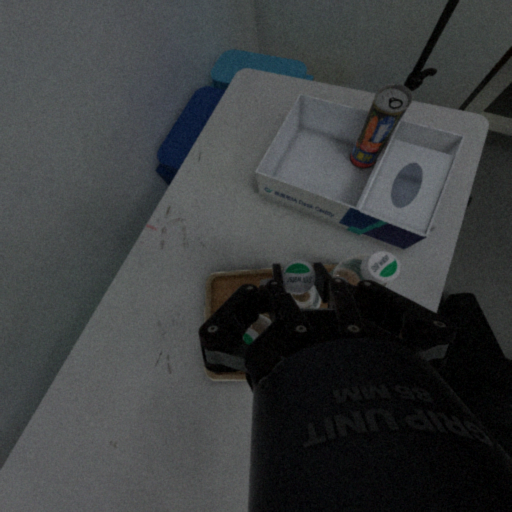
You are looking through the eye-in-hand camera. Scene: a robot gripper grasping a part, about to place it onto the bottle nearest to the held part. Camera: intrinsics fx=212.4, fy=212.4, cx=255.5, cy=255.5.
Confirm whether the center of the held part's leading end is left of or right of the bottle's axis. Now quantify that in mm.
left, 5.6 mm
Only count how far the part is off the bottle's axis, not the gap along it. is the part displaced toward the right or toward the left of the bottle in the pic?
toward the left
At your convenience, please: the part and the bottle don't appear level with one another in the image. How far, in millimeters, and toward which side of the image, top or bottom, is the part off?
Toward the top, 12.1 mm
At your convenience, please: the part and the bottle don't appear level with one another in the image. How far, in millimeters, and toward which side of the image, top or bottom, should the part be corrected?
Toward the bottom, 12.1 mm
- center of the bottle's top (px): [302, 291]
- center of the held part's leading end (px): [296, 277]
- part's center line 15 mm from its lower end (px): [298, 275]
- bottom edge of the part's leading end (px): [297, 294]
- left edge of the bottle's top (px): [289, 291]
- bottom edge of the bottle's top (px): [302, 304]
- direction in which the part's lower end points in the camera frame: [0.06, 0.23, 0.97]
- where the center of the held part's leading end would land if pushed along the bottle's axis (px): [295, 279]
